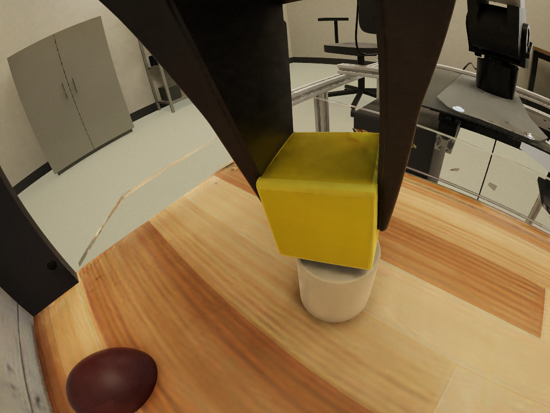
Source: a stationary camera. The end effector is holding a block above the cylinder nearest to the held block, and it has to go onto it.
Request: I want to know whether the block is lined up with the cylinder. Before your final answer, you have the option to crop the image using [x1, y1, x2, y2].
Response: [200, 150, 400, 350]
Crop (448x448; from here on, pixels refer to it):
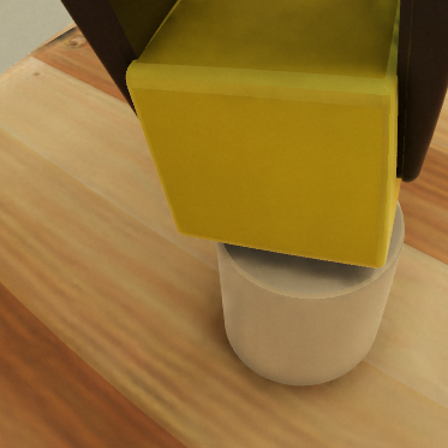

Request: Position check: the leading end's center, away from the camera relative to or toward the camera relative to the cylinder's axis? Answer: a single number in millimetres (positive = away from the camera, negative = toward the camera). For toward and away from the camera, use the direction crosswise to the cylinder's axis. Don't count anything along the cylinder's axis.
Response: 4

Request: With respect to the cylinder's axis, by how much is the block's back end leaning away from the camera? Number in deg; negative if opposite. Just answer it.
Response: -1.7

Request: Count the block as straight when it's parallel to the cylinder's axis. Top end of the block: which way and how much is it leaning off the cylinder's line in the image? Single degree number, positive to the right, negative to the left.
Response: -5.8°

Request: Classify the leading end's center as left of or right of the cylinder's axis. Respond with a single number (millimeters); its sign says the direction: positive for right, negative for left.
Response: -1

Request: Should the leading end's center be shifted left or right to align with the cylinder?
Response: Right

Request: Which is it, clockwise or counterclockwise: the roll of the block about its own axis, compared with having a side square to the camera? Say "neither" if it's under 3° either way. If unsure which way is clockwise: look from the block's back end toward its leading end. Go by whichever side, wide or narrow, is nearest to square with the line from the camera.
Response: Clockwise

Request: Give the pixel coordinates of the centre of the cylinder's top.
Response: (310, 215)

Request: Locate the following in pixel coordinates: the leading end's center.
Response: (303, 177)

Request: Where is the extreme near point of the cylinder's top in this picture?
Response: (305, 297)

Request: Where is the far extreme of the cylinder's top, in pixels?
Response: (313, 149)

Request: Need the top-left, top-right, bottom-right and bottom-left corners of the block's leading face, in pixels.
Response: (241, 106), (410, 121), (383, 274), (177, 238)

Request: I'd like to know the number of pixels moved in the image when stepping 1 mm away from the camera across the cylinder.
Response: 5.1

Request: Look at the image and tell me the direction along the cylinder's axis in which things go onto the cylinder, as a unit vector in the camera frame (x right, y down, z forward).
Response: [0.13, 0.76, 0.63]

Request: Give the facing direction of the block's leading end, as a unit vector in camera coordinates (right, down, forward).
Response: [0.23, 0.74, 0.63]

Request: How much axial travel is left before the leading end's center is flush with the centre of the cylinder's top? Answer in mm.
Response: 4 mm

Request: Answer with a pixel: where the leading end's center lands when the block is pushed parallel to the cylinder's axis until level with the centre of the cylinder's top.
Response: (302, 196)
